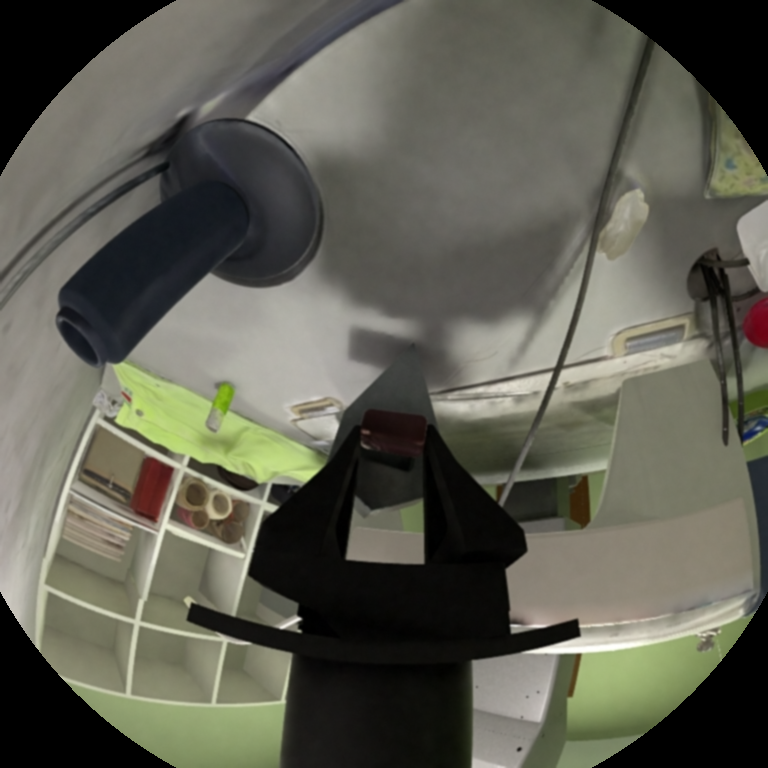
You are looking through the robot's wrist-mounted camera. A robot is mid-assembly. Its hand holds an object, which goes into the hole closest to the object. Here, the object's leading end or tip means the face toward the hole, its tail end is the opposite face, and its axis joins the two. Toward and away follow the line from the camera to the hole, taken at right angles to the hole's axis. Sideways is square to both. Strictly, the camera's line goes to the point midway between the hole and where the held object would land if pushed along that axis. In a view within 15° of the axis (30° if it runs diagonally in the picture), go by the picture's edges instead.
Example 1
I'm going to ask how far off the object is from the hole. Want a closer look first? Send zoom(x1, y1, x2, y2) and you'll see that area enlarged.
zoom(330, 390, 460, 520)
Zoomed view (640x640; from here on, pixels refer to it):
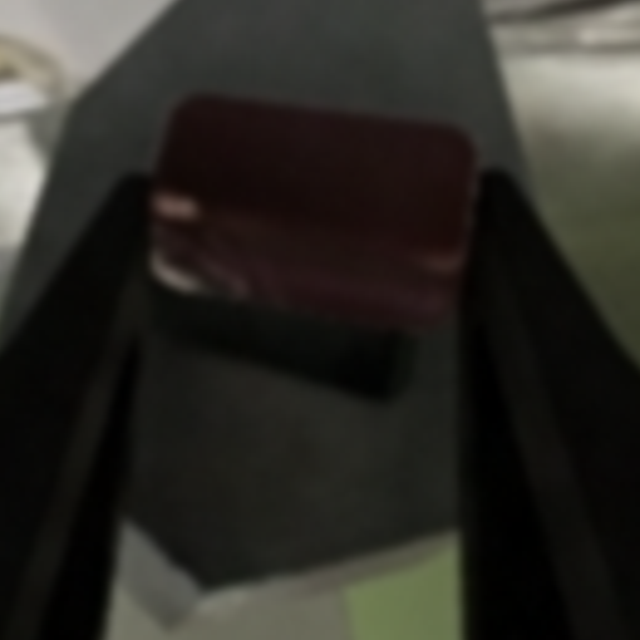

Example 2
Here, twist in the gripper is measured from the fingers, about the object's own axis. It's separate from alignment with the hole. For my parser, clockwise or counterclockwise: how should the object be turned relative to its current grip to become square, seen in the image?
counterclockwise

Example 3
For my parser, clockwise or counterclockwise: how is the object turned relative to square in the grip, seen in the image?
clockwise

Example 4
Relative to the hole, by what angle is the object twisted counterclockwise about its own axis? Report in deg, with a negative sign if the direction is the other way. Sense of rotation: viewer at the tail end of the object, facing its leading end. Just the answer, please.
+1

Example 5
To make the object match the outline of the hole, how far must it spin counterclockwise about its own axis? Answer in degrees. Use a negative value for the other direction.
-1

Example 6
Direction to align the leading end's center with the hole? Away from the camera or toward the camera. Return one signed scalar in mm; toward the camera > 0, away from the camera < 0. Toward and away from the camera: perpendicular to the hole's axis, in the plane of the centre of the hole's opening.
0

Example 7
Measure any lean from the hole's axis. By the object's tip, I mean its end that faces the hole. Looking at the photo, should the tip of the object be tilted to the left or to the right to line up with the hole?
To the left.

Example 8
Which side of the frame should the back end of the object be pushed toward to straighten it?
Right
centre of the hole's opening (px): (279, 306)
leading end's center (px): (309, 255)
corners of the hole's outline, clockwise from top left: (157, 204), (431, 283), (405, 409), (119, 328)
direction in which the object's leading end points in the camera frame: [0.11, 0.55, 0.83]
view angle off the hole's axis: 22°
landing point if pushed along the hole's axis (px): (281, 304)
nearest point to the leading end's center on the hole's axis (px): (307, 257)
